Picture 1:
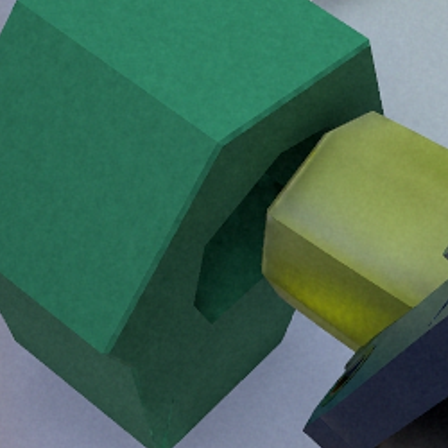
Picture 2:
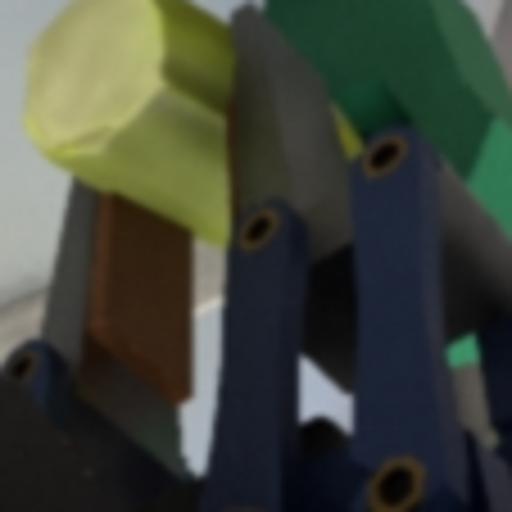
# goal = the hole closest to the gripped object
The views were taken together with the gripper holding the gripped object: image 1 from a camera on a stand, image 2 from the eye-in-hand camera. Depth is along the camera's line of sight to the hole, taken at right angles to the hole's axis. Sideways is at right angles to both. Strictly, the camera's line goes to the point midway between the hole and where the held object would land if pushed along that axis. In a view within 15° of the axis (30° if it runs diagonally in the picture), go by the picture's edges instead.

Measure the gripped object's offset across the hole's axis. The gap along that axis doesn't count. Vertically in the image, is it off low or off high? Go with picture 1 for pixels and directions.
High
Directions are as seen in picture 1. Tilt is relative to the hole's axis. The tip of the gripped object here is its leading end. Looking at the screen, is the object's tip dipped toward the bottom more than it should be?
Yes
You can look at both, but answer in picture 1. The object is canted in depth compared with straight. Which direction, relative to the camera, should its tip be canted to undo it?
Toward the camera
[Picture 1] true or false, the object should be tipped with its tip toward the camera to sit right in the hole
true
